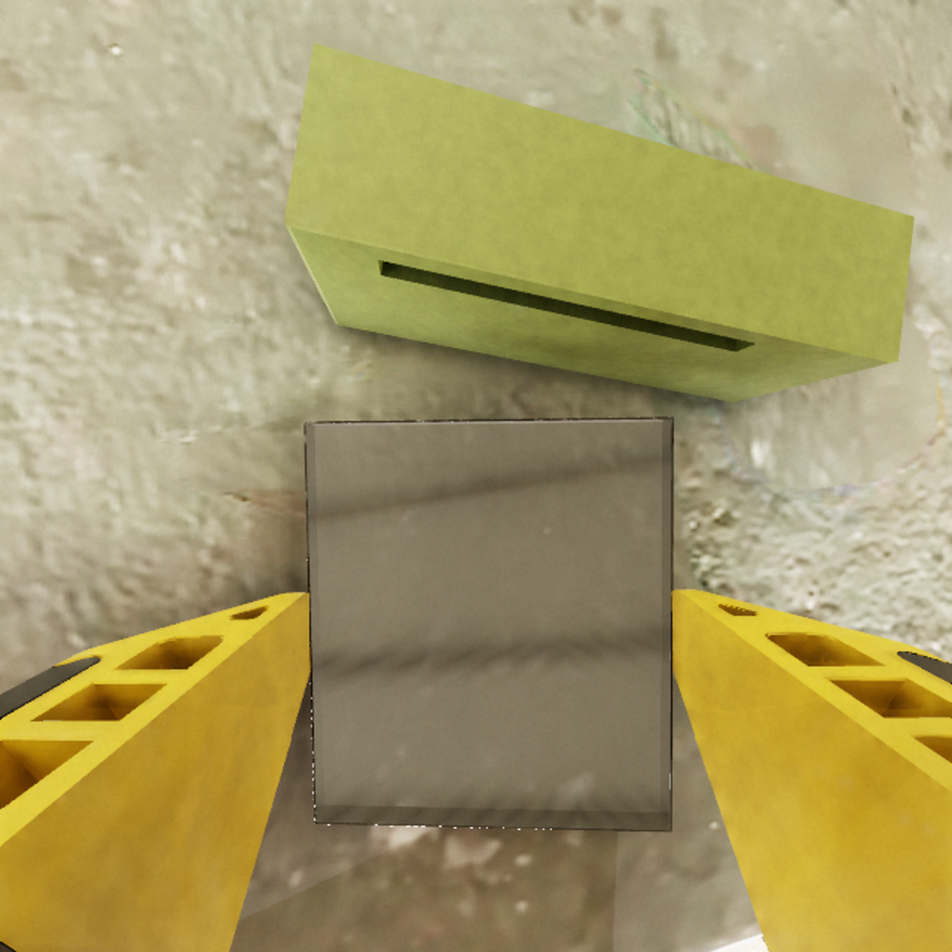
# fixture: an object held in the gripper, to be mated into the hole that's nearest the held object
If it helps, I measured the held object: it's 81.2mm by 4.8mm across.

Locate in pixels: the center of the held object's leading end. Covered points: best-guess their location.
(487, 420)
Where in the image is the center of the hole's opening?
(575, 310)
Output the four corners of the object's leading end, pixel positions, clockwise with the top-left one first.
(303, 421), (673, 416), (663, 419), (312, 423)
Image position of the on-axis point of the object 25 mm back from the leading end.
(488, 530)
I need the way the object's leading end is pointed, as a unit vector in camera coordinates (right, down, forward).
[-0.01, -1.00, -0.03]
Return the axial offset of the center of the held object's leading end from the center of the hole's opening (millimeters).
25.0
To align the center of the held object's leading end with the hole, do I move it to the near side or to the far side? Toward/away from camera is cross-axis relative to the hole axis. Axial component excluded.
Near side
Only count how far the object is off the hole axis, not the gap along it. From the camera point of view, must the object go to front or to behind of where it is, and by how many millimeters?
To front, 4.3 mm
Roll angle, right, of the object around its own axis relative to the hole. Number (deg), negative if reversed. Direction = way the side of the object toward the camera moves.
-9
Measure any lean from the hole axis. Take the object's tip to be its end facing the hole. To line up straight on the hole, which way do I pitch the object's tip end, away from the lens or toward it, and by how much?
Away from the lens, 4°
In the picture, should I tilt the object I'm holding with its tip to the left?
No
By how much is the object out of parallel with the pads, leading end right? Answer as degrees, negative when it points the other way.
0
